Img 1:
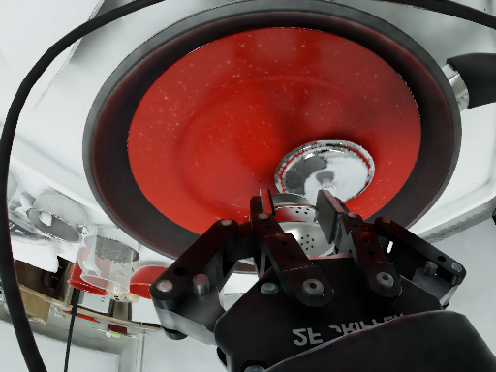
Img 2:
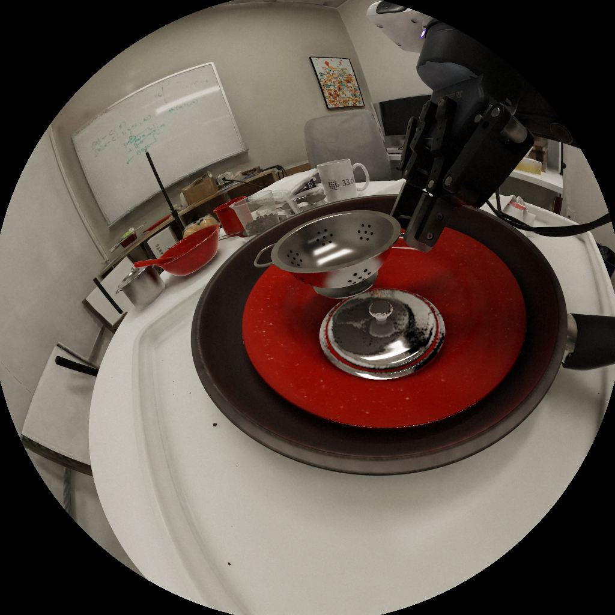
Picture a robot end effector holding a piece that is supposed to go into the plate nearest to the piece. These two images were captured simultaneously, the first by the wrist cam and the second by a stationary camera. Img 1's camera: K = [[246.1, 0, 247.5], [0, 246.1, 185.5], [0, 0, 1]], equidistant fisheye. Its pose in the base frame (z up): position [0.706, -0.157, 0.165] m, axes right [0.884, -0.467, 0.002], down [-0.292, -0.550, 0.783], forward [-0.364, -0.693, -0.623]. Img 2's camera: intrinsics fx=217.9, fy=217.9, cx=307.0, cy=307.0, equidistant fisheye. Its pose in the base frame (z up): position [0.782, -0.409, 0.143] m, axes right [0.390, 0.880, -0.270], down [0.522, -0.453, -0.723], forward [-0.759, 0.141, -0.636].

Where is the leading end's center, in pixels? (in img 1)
[280, 209]
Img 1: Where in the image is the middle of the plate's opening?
[279, 181]
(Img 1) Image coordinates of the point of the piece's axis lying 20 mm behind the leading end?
[282, 228]
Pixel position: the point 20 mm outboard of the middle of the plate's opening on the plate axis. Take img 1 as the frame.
[281, 201]
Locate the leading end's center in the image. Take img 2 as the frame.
[344, 276]
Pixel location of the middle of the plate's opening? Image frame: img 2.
[382, 274]
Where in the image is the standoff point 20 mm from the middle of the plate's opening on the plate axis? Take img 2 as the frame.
[380, 254]
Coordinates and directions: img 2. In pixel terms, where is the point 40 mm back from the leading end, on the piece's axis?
[333, 234]
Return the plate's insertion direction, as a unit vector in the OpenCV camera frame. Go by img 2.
[0.27, 0.72, 0.64]
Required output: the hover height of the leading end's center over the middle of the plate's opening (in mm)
6.7 mm
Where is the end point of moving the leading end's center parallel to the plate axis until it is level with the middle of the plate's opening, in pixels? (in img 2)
[346, 282]
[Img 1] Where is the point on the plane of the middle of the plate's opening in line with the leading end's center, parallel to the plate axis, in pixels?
[280, 203]
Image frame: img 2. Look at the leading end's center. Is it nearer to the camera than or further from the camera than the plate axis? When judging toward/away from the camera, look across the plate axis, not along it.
nearer
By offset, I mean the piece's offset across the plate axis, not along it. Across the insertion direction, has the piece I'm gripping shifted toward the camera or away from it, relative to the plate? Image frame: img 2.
It has shifted toward the camera.
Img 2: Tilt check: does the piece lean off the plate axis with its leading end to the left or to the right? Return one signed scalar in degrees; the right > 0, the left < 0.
2
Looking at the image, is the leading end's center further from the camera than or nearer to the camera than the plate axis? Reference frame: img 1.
further
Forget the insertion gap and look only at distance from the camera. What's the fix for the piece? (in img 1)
Move it toward the camera.
